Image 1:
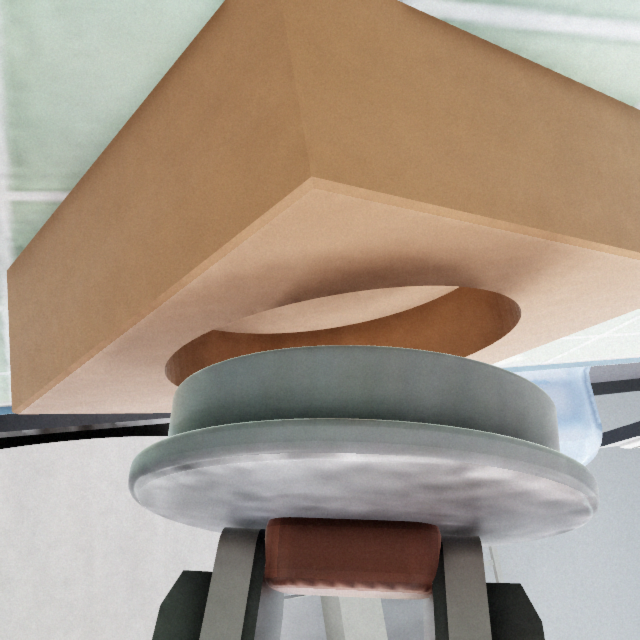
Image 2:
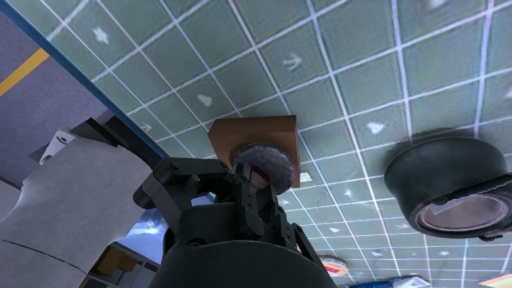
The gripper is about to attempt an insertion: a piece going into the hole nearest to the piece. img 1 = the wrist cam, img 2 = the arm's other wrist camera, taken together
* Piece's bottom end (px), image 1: (361, 416)
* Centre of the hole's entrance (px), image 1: (343, 352)
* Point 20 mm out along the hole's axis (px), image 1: (363, 468)
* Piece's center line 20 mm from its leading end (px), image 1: (357, 566)
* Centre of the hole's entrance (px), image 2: (255, 162)
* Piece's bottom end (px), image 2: (265, 164)
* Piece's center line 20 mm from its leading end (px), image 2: (261, 176)
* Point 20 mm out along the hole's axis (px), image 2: (251, 176)
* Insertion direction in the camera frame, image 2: [0.18, -0.67, 0.72]
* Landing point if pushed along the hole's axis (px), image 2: (267, 153)
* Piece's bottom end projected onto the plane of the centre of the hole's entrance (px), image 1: (343, 312)

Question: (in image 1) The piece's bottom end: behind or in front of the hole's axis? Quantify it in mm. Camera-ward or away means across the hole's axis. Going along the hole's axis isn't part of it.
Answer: In front, 21.9 mm

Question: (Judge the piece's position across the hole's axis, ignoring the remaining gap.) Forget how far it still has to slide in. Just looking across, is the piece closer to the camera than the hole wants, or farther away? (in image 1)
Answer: closer

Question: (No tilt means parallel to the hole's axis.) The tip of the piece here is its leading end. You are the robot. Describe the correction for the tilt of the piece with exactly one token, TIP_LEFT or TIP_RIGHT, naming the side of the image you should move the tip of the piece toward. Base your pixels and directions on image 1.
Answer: TIP_LEFT

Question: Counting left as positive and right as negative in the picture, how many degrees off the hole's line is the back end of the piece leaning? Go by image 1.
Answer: 11°

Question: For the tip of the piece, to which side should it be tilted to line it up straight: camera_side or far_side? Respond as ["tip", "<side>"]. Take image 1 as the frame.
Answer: ["tip", "camera_side"]

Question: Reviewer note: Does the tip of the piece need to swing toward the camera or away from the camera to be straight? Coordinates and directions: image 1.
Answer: The tip needs to swing 8° toward the camera.
